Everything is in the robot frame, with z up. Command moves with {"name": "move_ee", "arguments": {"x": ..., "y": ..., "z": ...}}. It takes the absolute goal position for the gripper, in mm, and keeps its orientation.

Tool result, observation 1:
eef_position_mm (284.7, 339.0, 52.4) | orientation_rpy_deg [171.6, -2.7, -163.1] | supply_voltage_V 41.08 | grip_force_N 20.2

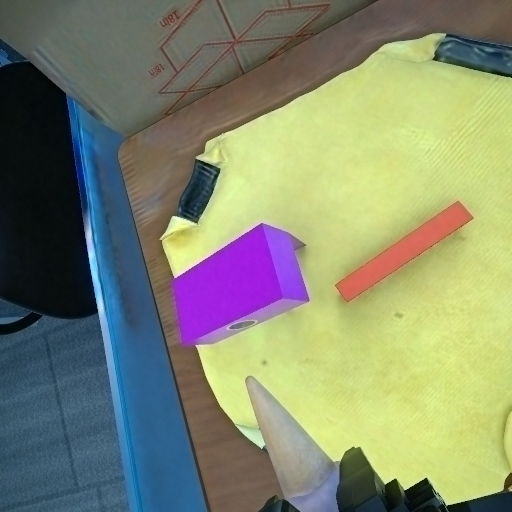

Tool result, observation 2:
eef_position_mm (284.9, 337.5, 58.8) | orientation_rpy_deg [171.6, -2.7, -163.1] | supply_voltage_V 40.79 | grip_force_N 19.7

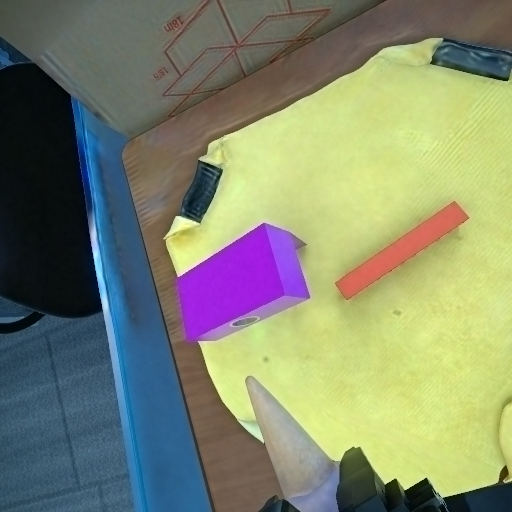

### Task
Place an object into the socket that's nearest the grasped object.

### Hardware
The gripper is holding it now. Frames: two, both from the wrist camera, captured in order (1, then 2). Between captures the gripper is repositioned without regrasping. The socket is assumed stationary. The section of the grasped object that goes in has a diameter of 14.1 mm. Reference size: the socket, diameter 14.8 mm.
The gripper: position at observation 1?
(284.7, 339.0, 52.4)
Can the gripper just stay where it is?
{"name": "move_ee", "arguments": {"x": 284.9, "y": 337.5, "z": 58.8}}
